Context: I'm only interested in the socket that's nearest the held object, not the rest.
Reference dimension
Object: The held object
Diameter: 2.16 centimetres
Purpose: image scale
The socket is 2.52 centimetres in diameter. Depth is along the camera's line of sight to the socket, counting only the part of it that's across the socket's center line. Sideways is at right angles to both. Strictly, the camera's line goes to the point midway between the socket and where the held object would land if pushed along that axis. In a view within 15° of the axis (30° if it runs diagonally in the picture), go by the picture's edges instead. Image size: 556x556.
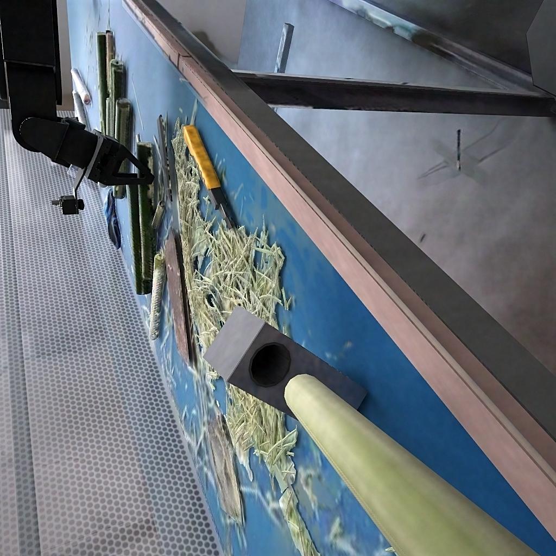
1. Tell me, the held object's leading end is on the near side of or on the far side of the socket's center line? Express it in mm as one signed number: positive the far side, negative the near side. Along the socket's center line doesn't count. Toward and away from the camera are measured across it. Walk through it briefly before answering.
Leading end at (303, 393), socket at (270, 364)
Gap along the axis ≈ 29.4 mm
Pushed straight in, it lands at (278, 373)
Its miss has a component of 11.7 px to the far side
Scale that way ≈ 1.37 px/mm
Offset = 11.7 / 1.37 = 8.5 mm
So: 8.5

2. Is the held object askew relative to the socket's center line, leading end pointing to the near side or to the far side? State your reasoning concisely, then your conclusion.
If it were straight, the held object would be seen about 40° from end-on
It's seen about 18° from end-on
Its rear end leans 40 - 18 = 22° to the near side, so its leading end points to the far side
So: Far side
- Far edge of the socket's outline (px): (283, 375)
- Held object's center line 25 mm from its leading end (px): (315, 405)
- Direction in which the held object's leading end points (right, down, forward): [-0.17, 0.02, 0.99]
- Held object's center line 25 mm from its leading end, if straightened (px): (329, 413)
